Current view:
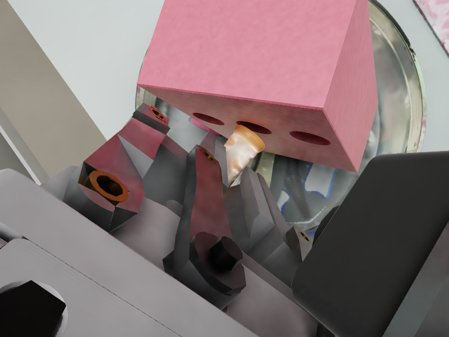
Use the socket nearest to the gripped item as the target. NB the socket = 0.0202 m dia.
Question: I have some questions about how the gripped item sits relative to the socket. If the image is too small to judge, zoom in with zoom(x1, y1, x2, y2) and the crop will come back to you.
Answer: zoom(210, 70, 310, 170)
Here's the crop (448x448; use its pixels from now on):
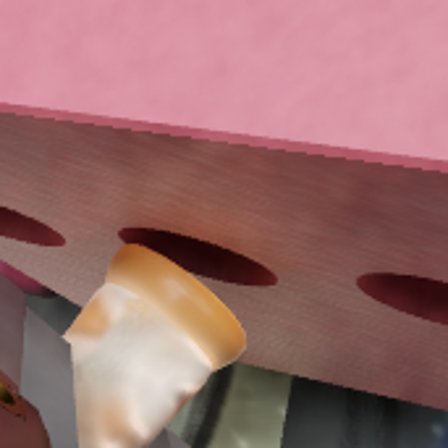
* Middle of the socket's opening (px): (197, 258)
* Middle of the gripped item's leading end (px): (186, 293)
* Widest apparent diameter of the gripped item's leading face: 160 px
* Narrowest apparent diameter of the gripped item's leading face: 36 px
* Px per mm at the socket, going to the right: 8.2
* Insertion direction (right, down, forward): [0.31, -0.95, 0.04]
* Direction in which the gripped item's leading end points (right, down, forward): [0.63, -0.77, 0.08]
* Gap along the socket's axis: 4.6 mm
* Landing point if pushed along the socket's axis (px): (197, 258)

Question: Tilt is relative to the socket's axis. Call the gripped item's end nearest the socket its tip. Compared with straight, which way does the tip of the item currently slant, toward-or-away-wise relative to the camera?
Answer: Away from the camera

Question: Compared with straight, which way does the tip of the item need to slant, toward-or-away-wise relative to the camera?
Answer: Toward the camera

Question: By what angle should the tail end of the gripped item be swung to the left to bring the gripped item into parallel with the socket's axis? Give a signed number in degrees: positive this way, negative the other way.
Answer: -21.2

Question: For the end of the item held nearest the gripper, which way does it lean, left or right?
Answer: left
